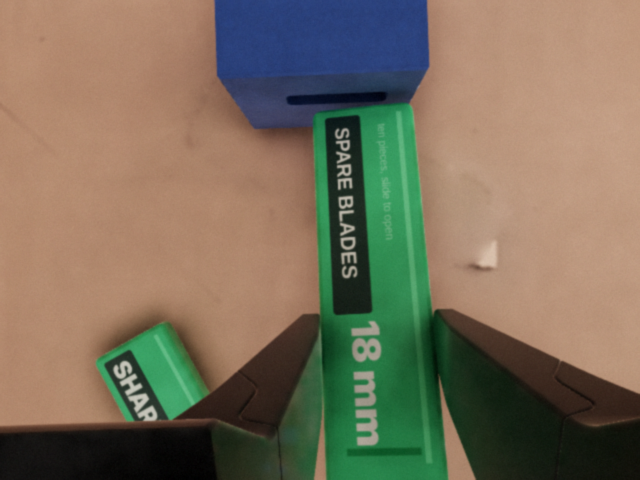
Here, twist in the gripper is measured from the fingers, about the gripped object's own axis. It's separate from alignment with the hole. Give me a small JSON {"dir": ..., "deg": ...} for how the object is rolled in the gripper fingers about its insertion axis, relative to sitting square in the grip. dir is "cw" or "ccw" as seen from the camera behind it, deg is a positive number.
{"dir": "ccw", "deg": 6}

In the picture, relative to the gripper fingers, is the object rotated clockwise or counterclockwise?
It's rotated counterclockwise.

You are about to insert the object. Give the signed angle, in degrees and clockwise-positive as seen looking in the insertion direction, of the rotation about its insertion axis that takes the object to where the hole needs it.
+6°

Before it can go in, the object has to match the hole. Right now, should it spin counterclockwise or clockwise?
clockwise

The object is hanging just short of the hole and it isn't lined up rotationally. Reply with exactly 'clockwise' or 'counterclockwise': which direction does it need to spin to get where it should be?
clockwise

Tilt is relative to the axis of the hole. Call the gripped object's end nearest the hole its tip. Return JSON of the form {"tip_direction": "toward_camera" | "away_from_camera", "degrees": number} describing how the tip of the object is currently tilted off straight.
{"tip_direction": "away_from_camera", "degrees": 15}

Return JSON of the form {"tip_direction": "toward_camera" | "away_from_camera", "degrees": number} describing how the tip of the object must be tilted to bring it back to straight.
{"tip_direction": "toward_camera", "degrees": 15}

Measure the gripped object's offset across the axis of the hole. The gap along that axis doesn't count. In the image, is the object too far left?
No

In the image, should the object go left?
Yes
